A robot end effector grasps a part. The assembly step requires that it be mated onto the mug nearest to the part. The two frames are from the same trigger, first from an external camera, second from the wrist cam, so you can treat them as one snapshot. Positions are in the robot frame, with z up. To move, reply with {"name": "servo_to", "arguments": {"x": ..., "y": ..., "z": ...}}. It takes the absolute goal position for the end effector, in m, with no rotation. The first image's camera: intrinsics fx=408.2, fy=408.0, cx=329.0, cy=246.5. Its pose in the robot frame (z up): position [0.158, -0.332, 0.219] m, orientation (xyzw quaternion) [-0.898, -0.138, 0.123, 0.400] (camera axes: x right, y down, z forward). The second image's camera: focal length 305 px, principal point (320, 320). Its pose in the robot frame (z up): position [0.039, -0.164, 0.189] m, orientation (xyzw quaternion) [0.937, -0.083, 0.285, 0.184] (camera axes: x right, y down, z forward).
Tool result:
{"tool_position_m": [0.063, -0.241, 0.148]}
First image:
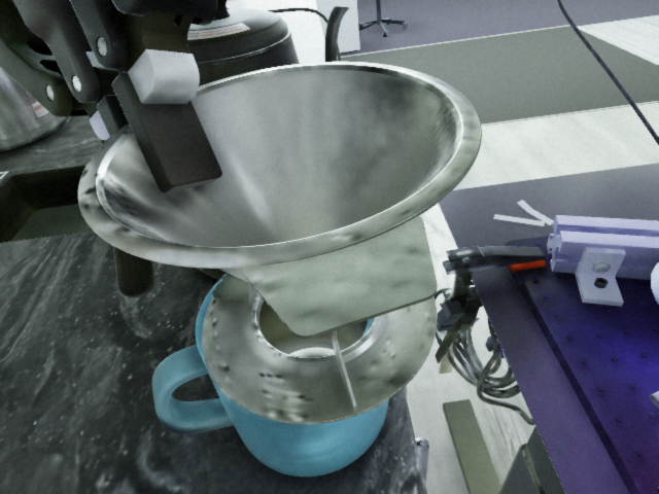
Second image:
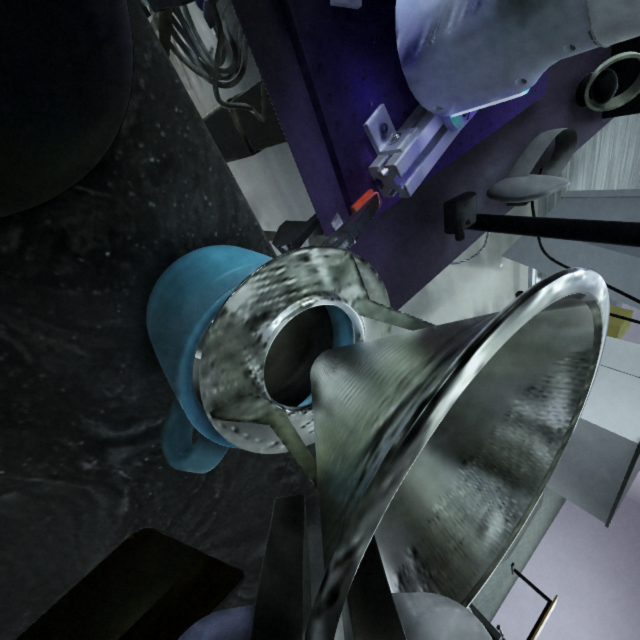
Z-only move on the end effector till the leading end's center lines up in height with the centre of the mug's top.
{"name": "servo_to", "arguments": {"x": 0.063, "y": -0.241, "z": 0.146}}
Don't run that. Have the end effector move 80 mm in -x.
{"name": "servo_to", "arguments": {"x": -0.017, "y": -0.241, "z": 0.148}}
